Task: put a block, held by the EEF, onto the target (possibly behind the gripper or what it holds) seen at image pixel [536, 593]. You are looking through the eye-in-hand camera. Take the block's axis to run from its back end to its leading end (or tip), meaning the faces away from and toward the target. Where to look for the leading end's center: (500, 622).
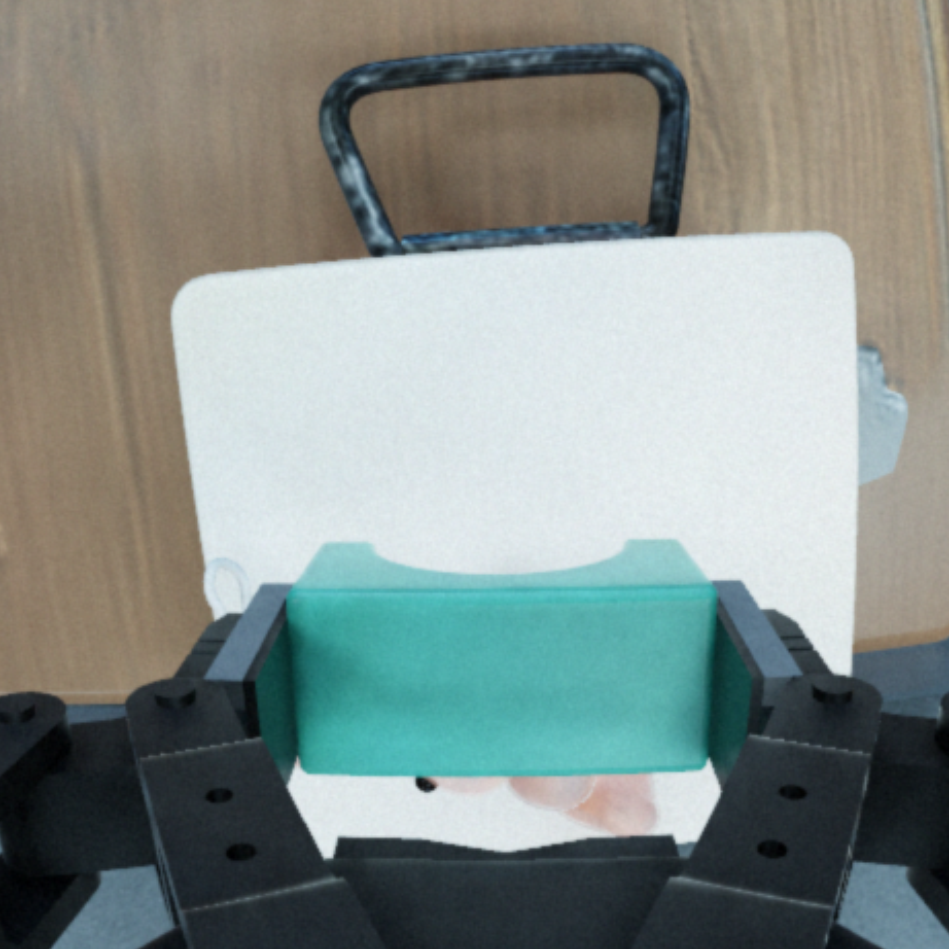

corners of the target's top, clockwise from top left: (165, 282), (853, 229), (840, 835), (264, 880)
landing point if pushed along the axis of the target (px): (498, 532)
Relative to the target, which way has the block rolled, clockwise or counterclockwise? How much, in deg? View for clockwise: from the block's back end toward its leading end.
clockwise, 4°
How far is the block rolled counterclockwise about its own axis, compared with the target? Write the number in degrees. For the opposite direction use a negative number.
-4
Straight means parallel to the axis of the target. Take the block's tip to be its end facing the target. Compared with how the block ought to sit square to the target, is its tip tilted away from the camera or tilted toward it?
Away from the camera
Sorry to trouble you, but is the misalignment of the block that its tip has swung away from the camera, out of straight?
Yes
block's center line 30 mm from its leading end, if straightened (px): (502, 702)
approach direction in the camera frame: [0.02, -0.21, 0.98]
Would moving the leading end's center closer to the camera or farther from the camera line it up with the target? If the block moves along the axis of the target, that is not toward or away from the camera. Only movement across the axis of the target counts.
farther
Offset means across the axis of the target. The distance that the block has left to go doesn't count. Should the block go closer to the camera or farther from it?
Farther
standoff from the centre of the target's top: 51.9 mm
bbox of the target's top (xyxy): [165, 229, 853, 880]
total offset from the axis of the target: 16.4 mm
